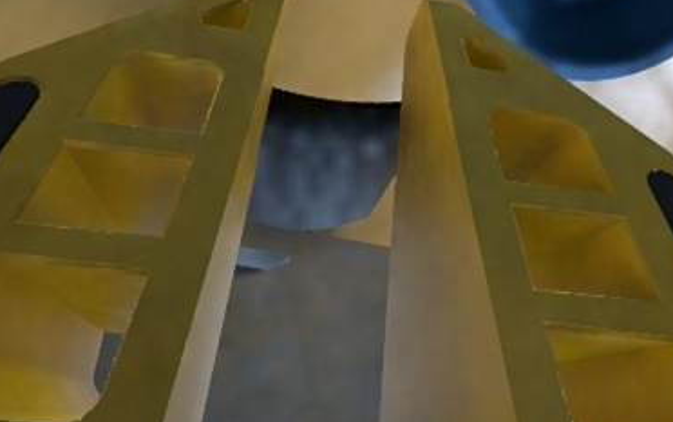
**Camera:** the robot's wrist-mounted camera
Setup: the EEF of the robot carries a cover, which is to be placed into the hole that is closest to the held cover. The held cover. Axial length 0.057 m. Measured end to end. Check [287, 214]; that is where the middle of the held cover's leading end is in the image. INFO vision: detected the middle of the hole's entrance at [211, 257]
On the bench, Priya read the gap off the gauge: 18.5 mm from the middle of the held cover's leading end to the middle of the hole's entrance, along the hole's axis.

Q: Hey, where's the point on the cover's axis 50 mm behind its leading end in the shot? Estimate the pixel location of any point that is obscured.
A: [315, 119]

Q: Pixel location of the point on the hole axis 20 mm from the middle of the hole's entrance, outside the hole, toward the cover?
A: [225, 238]

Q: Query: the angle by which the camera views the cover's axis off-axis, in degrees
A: 16.9°

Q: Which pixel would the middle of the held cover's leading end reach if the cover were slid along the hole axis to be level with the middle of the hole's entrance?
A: [269, 233]

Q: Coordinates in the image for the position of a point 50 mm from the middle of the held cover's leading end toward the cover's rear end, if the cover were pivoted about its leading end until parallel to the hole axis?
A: [363, 134]

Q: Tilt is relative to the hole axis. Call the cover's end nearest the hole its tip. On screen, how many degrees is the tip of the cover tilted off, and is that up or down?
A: 1.8°, down

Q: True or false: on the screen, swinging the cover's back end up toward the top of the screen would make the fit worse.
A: True

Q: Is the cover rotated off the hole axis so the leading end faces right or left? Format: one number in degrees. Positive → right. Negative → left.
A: 9.1

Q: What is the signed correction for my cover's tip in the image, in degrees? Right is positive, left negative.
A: -9.1°

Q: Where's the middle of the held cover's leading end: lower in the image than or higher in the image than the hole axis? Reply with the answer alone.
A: Higher
